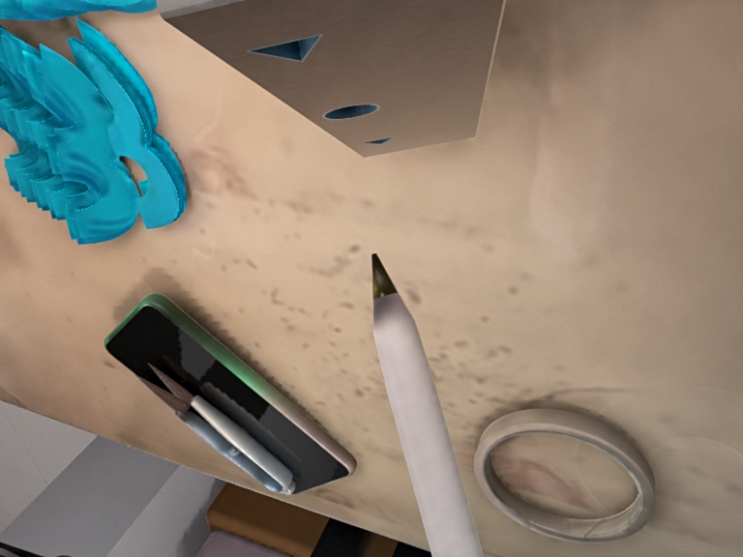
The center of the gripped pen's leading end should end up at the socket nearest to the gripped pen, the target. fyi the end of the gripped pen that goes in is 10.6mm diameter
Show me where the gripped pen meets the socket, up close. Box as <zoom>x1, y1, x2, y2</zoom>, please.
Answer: <zoom>150, 0, 570, 420</zoom>
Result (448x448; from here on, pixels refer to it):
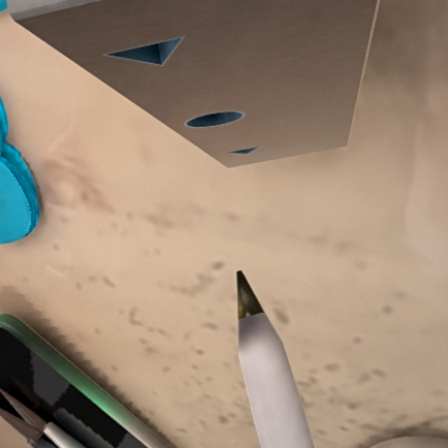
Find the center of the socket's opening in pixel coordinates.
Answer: [214, 119]
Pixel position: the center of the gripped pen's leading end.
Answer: [239, 270]
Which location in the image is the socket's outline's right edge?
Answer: [243, 114]
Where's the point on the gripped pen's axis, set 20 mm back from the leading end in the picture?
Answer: [264, 363]
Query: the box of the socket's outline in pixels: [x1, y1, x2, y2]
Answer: [186, 111, 242, 127]
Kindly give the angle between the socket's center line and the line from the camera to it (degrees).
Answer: 78
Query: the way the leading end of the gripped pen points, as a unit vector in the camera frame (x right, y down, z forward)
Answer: [-0.27, -0.96, 0.08]
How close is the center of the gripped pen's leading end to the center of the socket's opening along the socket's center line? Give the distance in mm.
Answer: 31.2 mm
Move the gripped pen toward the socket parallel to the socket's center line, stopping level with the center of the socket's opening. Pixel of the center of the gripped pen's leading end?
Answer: [214, 121]
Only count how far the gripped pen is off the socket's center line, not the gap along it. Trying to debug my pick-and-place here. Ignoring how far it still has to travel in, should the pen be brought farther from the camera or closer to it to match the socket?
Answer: Closer
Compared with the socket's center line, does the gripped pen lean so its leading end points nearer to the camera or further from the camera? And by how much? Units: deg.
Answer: 9° further
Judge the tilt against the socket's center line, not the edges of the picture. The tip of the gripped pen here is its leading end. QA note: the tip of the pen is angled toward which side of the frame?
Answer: Left
